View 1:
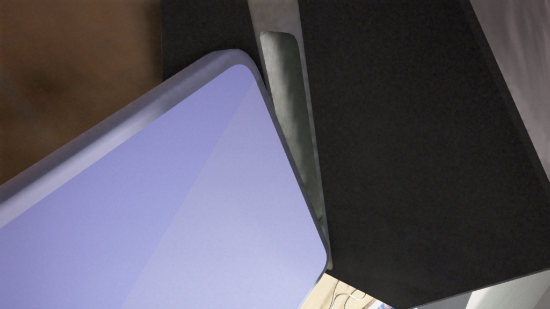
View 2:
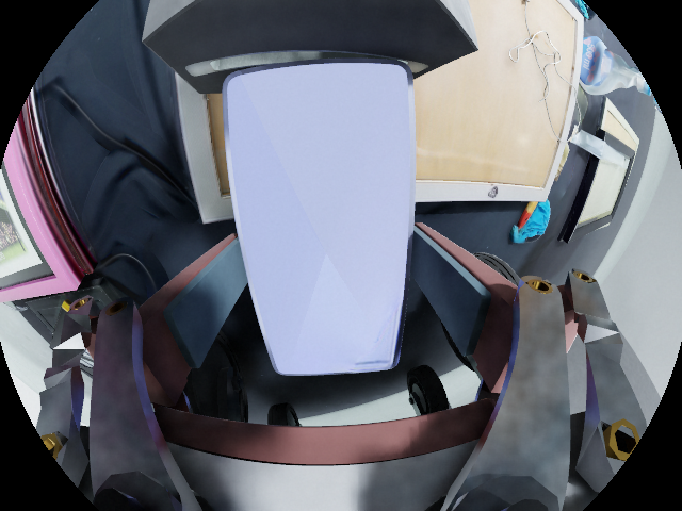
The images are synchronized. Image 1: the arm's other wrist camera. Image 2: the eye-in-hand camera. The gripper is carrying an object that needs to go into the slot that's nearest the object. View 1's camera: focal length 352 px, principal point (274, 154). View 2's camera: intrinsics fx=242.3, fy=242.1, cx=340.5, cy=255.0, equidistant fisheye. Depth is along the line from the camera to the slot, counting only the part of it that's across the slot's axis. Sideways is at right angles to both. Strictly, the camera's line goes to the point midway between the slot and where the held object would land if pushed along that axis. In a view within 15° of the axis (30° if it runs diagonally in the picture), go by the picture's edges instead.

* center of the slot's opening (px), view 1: (301, 167)
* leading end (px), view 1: (289, 168)
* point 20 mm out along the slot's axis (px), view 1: (254, 222)
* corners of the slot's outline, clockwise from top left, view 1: (258, 30), (296, 33), (328, 255), (303, 243)
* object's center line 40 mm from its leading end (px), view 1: (177, 287)
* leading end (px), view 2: (315, 61)
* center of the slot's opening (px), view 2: (313, 56)
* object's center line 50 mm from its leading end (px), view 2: (322, 186)
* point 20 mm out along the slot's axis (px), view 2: (315, 105)
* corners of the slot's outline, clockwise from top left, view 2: (208, 61), (410, 61), (399, 69), (214, 71)
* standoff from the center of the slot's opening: 0.4 mm
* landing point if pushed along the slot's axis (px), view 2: (315, 60)
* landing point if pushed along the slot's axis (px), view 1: (289, 167)

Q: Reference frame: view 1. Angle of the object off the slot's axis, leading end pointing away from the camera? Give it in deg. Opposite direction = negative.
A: -1

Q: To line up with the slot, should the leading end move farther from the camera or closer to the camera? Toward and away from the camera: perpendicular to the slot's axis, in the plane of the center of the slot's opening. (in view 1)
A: closer

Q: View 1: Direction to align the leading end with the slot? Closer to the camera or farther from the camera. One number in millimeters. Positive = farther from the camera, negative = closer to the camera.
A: -3.3

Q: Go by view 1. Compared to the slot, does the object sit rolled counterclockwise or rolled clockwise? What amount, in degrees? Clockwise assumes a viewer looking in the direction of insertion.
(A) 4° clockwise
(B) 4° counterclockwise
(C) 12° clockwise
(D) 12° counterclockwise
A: D

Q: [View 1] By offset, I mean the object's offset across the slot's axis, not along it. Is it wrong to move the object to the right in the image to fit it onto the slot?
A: No

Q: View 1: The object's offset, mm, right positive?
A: -2.3 mm
